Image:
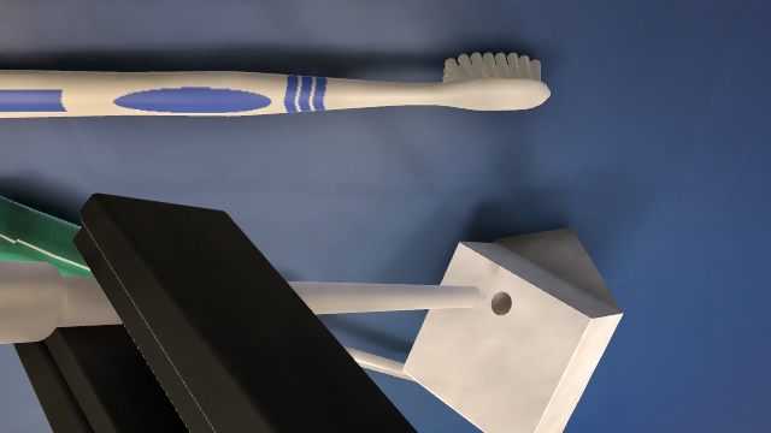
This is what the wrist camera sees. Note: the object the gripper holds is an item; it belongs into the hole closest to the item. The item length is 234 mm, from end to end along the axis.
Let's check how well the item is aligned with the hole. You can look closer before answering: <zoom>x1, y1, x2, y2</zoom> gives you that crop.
<zoom>420, 230, 550, 360</zoom>
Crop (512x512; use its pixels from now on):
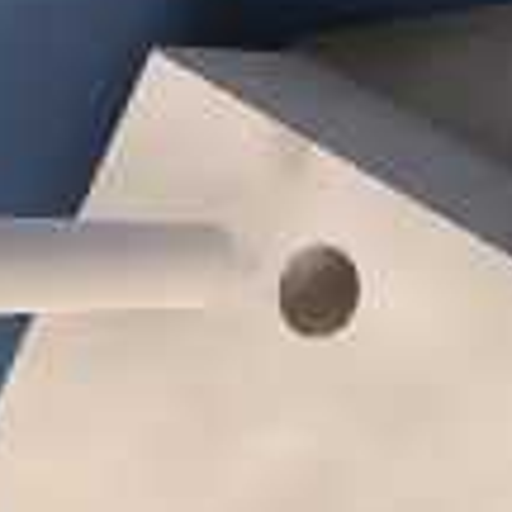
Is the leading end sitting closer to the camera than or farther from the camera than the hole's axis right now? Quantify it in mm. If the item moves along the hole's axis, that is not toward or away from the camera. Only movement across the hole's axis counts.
Farther, 1.8 mm
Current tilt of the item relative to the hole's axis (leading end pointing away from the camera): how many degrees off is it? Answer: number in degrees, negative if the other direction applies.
6.4
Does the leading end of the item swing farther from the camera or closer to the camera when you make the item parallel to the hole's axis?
Closer
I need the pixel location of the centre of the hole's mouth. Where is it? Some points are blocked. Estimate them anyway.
(318, 291)
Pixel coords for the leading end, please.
(251, 263)
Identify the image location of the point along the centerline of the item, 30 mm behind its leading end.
(79, 263)
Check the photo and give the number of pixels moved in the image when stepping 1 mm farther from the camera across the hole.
11.9
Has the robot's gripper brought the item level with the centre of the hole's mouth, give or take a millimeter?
No
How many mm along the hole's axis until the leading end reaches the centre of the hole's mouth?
6.8 mm
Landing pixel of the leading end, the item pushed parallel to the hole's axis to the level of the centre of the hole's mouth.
(293, 260)
